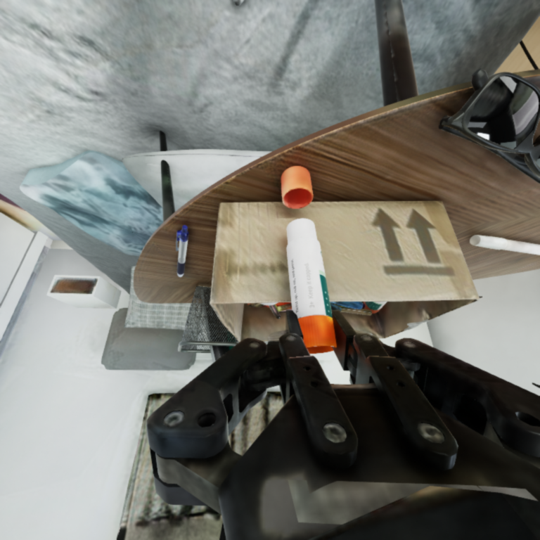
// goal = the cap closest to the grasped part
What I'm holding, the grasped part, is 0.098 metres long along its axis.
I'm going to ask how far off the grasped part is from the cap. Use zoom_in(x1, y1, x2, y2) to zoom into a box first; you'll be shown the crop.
zoom_in(220, 160, 410, 350)
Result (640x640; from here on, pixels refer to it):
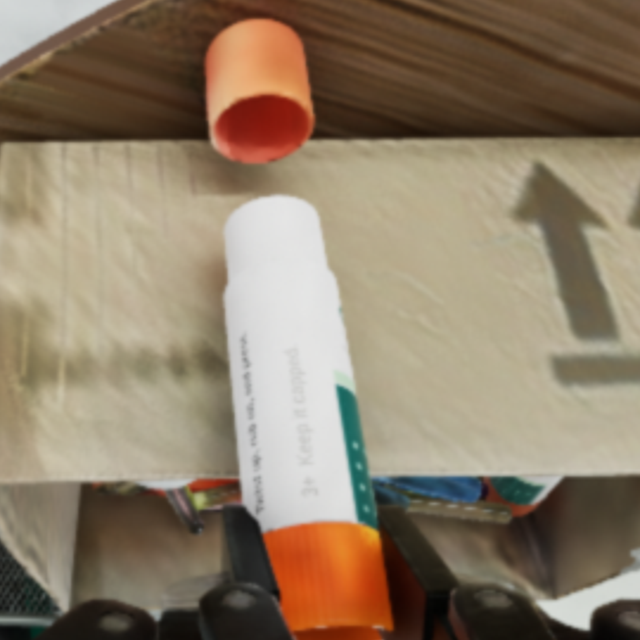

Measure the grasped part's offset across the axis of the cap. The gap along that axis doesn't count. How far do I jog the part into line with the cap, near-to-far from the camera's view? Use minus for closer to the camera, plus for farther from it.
-7.4 mm

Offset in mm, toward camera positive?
-7.4 mm

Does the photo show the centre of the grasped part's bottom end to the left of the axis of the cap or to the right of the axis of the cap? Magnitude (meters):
right, 0.0001 m

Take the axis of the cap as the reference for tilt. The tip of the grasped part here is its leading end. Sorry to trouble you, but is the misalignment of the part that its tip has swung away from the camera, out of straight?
Yes
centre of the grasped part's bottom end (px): x=271, y=227
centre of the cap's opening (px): x=261, y=129
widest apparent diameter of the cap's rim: 97 px
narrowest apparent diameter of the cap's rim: 65 px
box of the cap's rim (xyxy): [214, 95, 309, 160]
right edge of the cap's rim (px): x=309, y=122
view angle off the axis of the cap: 49°
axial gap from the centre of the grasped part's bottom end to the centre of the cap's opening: 0.0247 m
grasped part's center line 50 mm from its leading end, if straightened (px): x=290, y=415
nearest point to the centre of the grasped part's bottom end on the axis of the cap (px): x=269, y=210
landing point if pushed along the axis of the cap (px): x=263, y=149
